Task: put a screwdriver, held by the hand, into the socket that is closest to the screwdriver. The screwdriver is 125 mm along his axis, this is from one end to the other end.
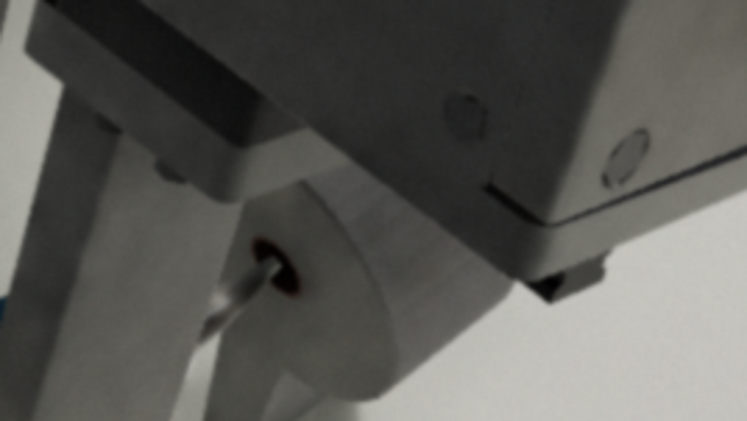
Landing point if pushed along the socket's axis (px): (278,259)
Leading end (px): (275,262)
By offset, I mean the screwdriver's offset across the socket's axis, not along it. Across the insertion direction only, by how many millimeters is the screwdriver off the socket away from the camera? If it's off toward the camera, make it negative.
-2 mm
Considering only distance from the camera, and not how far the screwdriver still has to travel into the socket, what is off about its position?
It is too close to the camera
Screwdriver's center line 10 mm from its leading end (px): (212,312)
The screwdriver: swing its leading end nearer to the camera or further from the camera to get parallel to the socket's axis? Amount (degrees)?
0°
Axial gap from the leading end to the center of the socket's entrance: 1 mm
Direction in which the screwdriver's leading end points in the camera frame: [0.67, -0.59, 0.45]
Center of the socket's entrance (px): (276,267)
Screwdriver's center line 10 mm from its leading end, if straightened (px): (210,310)
